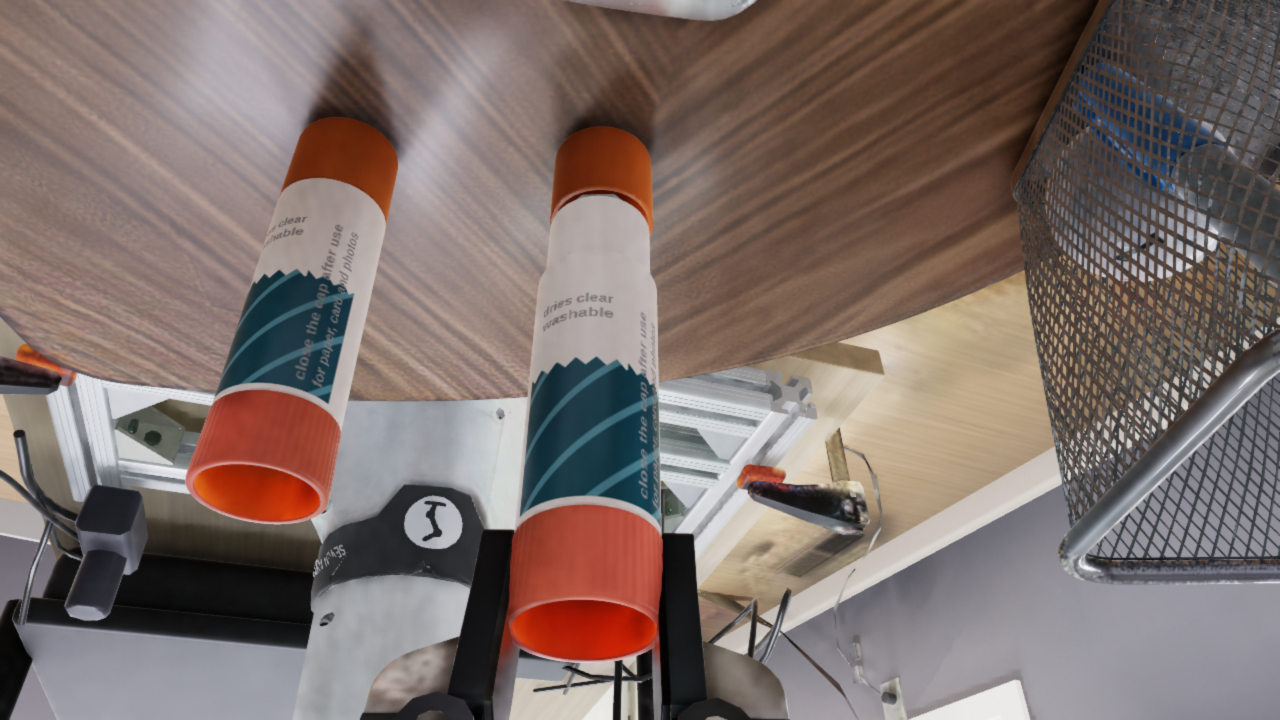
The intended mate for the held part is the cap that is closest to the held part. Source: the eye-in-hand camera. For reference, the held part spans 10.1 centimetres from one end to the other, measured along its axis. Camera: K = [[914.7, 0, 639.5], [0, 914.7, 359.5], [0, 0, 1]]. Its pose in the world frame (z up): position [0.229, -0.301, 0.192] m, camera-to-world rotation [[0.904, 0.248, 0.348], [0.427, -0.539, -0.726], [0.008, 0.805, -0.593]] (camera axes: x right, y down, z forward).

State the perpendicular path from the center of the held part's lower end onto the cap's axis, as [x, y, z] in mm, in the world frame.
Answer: [4.8, -10.6, 0.0]

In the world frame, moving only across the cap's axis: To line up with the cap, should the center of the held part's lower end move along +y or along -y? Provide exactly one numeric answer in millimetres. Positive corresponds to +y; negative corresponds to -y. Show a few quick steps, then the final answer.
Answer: Move right ≈ 0.4 mm, along [0.92, 0.38, 0.00]
Move to the far side ≈ 11.7 mm, along [0.38, -0.92, 0.00]
y: 0.4 × 0.38 + 11.7 × -0.92 = -10.6 mm
Answer: -10.6

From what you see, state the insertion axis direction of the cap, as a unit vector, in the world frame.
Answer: [0.00, 0.00, -1.00]

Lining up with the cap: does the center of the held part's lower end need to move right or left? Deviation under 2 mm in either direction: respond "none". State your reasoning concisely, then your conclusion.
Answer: Leading end at [600, 223], cap at [601, 224]
Gap along the axis ≈ 11.2 mm
Pushed straight in, it lands at [601, 190]
Its miss has a component of 1.5 px left
Scale that way ≈ 4.0 px/mm
Offset = 1.5 / 4.0 = 0.4 mm
Answer: none

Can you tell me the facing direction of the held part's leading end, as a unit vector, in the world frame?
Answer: [0.03, -0.06, -1.00]

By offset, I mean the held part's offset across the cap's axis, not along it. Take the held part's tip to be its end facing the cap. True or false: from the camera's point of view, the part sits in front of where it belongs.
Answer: True

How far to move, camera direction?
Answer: 11.7 mm away from the camera.

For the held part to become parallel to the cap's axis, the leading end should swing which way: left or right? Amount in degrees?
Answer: Left, 1°

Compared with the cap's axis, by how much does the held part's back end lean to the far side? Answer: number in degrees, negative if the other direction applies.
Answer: -4

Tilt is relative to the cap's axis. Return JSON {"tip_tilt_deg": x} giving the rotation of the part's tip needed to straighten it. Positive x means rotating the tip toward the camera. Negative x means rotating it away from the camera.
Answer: {"tip_tilt_deg": 4}

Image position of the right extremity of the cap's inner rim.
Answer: [648, 225]

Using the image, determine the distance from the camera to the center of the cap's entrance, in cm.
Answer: 23.6 cm

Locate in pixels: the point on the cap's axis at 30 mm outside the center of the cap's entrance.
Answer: [599, 315]

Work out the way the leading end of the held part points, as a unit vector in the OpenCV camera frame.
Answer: [0.00, -0.77, 0.64]

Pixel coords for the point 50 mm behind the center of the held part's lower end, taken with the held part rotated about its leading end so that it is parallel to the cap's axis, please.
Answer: [595, 397]
